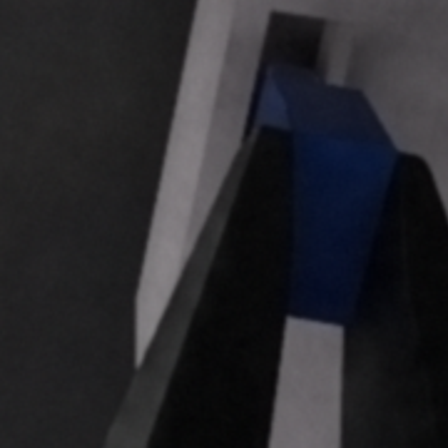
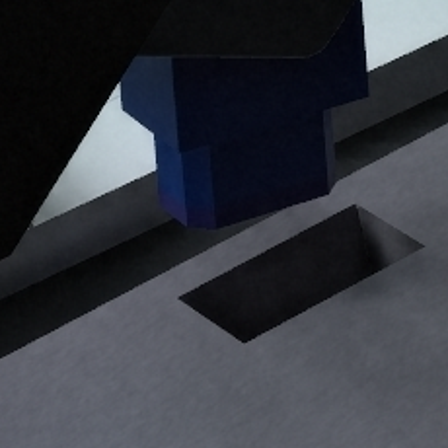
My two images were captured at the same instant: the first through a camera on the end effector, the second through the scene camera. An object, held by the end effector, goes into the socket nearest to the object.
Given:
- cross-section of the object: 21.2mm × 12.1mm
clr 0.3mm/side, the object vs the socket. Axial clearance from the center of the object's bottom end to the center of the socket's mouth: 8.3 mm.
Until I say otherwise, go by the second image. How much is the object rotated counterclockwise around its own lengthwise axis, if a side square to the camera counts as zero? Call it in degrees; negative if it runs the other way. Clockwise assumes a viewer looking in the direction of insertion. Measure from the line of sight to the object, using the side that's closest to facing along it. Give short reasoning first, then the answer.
Across its leading end, its midline runs from [178, 220] to [327, 175]
Square to the camera, that would run from [168, 204] to [338, 191]
So it's rolled about 27° counterclockwise
Answer: 27
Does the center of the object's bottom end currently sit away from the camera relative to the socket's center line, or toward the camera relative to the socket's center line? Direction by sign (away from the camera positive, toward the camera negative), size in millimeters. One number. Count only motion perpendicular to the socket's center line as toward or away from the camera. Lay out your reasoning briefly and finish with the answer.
The second image: leading end at [253, 197], socket at [300, 272]
The first image: leading end at [283, 125], socket at [298, 85]
Let g be the gap along the axis, d the offset away from the second image's camera, and s the offset to the right in the second image
s ≈ -2.8 mm
In the second image it looks 8.3 mm out along the axis: 0.86 g + 0.52 d = 8.3
In the first image it looks 4.5 mm out along the axis: 0.54 g - 0.66 d - 0.52 s = 4.5
Solving: g = 8.3 mm, d = 2.2 mm
Answer: 2.2
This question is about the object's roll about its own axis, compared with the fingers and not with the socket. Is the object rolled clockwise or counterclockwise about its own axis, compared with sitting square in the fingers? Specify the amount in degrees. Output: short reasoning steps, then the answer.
Across its leading end, its midline runs from [178, 220] to [327, 175]
Square in the fingers, that would run from [177, 219] to [328, 175]
So it's rolled about 1° counterclockwise
Answer: counterclockwise, 1 degree
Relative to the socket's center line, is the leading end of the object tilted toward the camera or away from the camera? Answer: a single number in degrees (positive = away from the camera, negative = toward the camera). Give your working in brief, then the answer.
Leading end at [253, 197]
10 mm back along its center line: [246, 106]
If it were straight, that would be at [231, 111]
The difference has a component of 3.3 px away from the camera
At about 5.0 px/mm, that's 3.3 / 5.0 = 0.7 mm
Its back end leans asin(0.7 / 10) = 4° that way, so its leading end points toward the camera
Answer: -4
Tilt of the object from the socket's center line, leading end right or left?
left
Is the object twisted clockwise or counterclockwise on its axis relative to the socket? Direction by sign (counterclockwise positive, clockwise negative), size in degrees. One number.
-3
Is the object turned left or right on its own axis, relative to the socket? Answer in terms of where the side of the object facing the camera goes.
left
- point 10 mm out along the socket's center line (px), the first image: [309, 125]
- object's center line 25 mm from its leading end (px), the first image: [322, 222]
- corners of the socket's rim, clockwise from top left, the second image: [176, 298], [355, 203], [425, 246], [244, 343]
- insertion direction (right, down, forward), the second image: [0.19, 0.82, 0.54]
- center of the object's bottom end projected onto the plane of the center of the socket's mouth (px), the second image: [271, 268]
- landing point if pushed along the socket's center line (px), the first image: [275, 91]
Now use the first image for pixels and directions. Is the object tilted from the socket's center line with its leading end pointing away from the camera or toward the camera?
away
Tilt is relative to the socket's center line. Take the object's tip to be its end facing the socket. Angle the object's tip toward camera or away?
toward
